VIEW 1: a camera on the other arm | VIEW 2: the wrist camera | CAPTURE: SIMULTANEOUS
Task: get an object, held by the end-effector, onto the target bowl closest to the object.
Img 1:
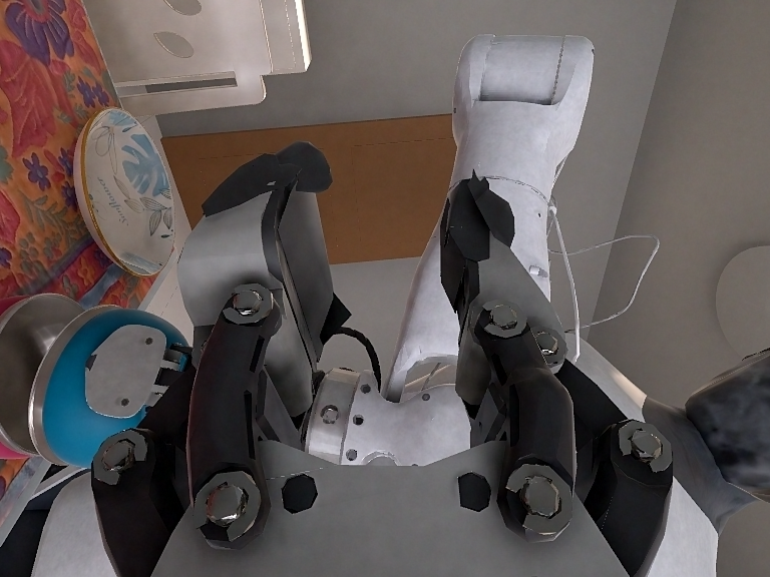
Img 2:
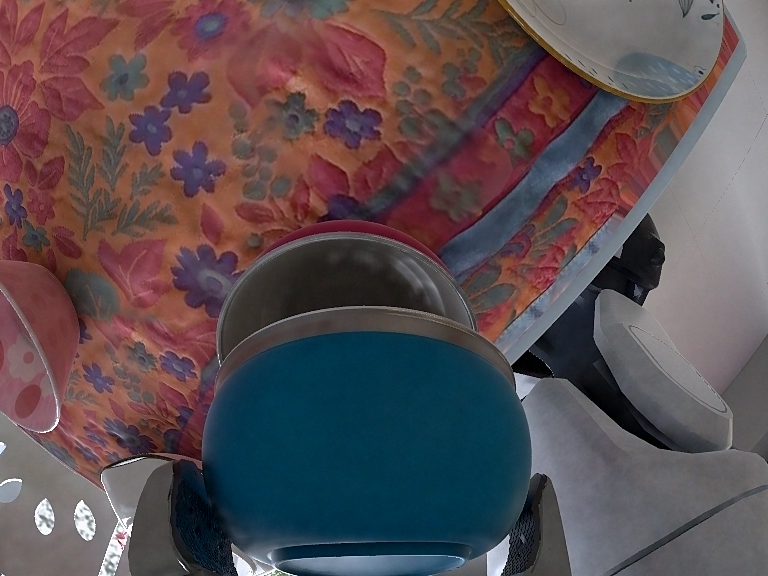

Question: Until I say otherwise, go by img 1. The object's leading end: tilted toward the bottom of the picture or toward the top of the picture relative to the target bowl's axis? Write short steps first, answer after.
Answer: Leading end at [95, 381]
10 mm back along its center line: [107, 383]
If it were straight, that would be at [108, 380]
The difference has a component of 3.1 px toward the bottom of the picture
At about 1.3 px/mm, that's 3.1 / 1.3 = 2.4 mm
Its rear end leans asin(2.4 / 10) = 14° that way, so its leading end points toward the top of the picture
Answer: up
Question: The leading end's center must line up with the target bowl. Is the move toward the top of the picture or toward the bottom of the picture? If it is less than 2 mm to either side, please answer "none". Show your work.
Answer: Leading end at [95, 381], target bowl at [57, 371]
Gap along the axis ≈ 24.6 mm
Pushed straight on, it lands at [63, 384]
Its miss has a component of 13.5 px toward the bottom of the picture
Scale that way ≈ 1.31 px/mm
Offset = 13.5 / 1.31 = 10.3 mm
Answer: up
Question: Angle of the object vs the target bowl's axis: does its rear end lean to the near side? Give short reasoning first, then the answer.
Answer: Leading end at [95, 381]
10 mm back along its center line: [107, 383]
If it were straight, that would be at [108, 380]
The difference has a component of 0.3 px to the near side
At about 0.79 px/mm, that's 0.3 / 0.79 = 0.4 mm
Its rear end leans asin(0.4 / 10) = 2° that way, so its leading end points to the far side
Answer: yes
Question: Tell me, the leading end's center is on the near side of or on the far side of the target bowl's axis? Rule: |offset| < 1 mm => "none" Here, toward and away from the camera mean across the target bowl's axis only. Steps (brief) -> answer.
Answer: Img 1: leading end at [95, 381], target bowl at [57, 371]
Img 2: leading end at [365, 419], target bowl at [346, 367]
Let g be the gap along the axis, d the offset away from img 1's camera, and s the offset downward in img 1
s ≈ 10.3 mm
In img 1 it looks 23.6 mm out along the axis: 0.81 g + 0.58 d - 0.01 s = 23.6
In img 2 it looks 8.4 mm across the axis (right is positive): 0.97 d + 0.23 s = 8.4
Solving: g = 24.8 mm, d = 6.2 mm
Answer: far side
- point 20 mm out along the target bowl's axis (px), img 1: [83, 369]
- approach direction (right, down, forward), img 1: [-1.00, 0.09, -0.02]
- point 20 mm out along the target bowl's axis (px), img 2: [345, 396]
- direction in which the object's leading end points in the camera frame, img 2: [-0.05, -0.60, 0.80]
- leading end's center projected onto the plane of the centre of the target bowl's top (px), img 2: [364, 383]
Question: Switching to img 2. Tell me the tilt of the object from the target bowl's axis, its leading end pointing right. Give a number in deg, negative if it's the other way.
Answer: 0
